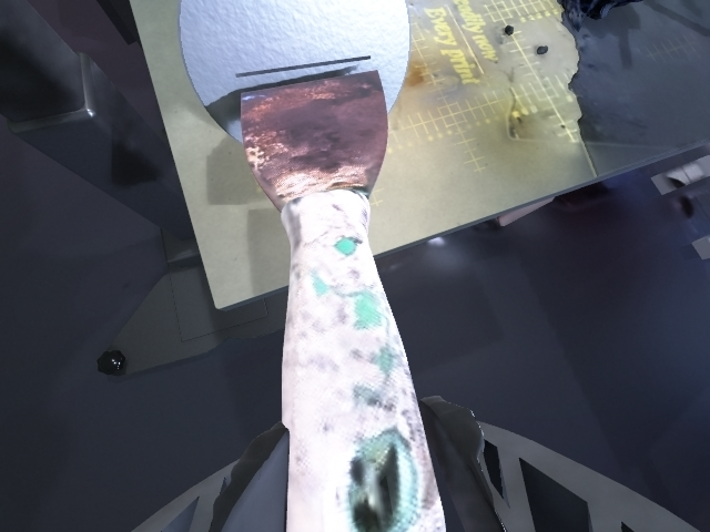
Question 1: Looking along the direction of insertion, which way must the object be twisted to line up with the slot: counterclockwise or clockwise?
clockwise
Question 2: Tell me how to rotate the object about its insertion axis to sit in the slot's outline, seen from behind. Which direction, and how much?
Clockwise, 4 degrees
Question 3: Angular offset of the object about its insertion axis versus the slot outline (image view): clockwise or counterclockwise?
counterclockwise
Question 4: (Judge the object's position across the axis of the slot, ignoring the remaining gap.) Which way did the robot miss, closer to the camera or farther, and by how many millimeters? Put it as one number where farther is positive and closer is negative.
+3.5 mm
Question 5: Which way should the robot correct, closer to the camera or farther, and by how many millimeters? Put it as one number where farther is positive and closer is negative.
-3.5 mm
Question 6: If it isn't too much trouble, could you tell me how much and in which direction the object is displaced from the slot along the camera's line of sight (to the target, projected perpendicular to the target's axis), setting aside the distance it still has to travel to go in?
3.5 mm away from the camera
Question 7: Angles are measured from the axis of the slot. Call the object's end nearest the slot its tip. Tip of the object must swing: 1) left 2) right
1
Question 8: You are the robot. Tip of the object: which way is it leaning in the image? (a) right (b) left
a
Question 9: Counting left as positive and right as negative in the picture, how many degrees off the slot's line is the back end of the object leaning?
5°
